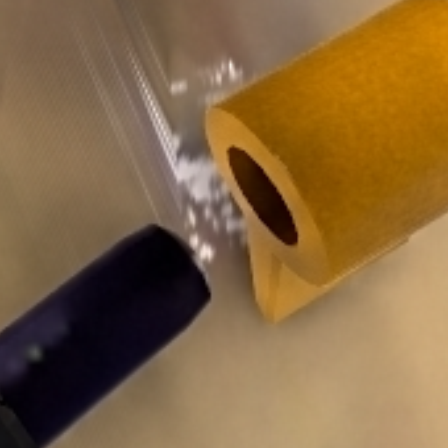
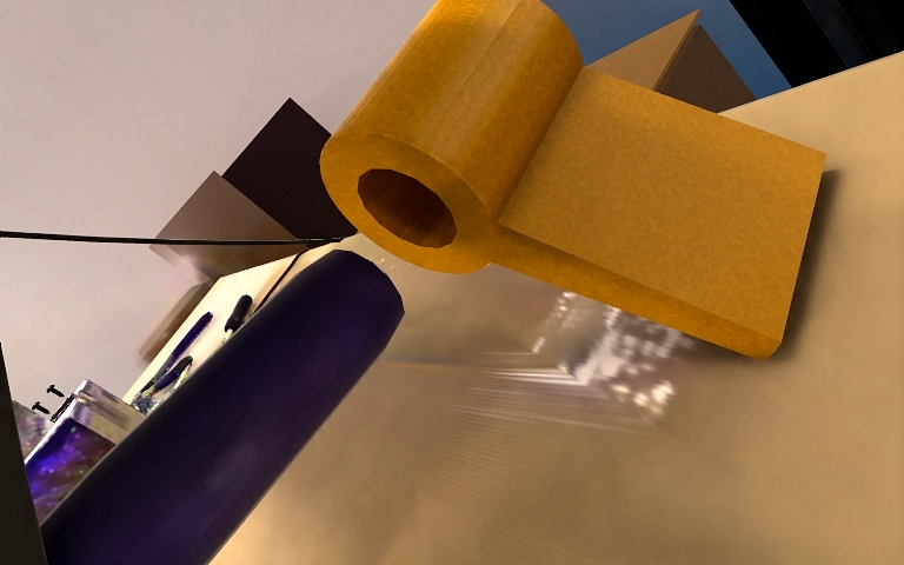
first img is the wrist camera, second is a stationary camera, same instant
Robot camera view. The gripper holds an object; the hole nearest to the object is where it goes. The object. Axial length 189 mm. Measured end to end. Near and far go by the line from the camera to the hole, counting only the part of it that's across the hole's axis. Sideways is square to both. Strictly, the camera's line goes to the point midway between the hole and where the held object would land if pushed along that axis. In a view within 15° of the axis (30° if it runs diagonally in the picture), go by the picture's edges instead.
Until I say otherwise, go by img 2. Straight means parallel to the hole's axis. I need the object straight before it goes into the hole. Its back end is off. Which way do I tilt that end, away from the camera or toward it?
Away from the camera.
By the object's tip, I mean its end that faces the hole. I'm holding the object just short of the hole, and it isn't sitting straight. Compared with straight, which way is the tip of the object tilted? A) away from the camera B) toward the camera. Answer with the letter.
A
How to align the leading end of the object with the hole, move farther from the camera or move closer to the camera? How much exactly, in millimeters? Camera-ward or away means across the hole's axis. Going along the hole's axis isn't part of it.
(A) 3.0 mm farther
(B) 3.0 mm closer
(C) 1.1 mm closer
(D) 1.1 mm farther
A
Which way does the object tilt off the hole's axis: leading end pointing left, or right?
Right
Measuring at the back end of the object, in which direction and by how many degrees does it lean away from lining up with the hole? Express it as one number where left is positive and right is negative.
+8°
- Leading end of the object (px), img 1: [187, 255]
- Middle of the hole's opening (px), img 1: [260, 195]
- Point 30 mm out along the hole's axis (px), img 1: [139, 266]
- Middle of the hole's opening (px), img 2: [406, 210]
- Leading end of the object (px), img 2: [369, 280]
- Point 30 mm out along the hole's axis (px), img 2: [334, 321]
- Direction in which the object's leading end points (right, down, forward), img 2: [0.51, -0.64, 0.57]
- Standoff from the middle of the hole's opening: 20.0 mm
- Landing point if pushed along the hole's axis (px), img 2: [415, 208]
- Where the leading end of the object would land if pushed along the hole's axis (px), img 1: [267, 208]
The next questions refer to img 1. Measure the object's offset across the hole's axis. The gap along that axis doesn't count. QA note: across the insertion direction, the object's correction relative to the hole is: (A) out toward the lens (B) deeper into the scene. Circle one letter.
A
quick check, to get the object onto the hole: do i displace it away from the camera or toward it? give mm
toward the camera, 1.4 mm
